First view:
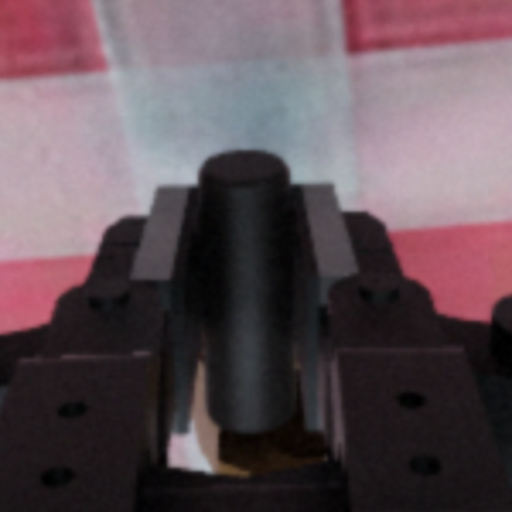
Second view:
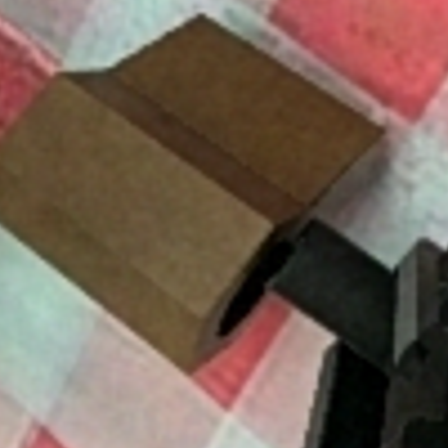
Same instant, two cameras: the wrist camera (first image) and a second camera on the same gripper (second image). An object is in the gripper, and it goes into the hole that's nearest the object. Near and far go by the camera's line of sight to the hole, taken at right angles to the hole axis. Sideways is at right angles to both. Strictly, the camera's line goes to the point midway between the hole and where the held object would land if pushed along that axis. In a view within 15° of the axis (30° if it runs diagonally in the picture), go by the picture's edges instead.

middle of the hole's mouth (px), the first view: (312, 406)
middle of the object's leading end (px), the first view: (251, 405)
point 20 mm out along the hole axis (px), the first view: (298, 321)
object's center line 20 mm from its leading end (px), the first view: (247, 297)
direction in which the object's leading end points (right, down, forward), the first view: [0.01, 0.94, 0.34]
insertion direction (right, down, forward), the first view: [0.12, 0.81, 0.57]
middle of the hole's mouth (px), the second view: (254, 288)
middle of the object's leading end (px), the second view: (291, 251)
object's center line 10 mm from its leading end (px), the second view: (339, 285)
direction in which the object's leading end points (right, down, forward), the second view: [-0.82, -0.58, 0.01]
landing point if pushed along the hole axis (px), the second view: (279, 242)
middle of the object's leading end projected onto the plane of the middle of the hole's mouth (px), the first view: (253, 415)
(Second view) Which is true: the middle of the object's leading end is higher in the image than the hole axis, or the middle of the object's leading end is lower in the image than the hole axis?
higher
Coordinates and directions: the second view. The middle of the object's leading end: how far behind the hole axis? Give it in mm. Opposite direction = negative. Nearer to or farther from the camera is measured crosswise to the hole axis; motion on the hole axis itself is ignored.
-4.8
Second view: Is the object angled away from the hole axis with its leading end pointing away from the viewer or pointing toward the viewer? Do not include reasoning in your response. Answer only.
toward
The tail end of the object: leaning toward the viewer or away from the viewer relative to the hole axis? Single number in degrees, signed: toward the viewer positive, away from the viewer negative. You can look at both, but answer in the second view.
-16
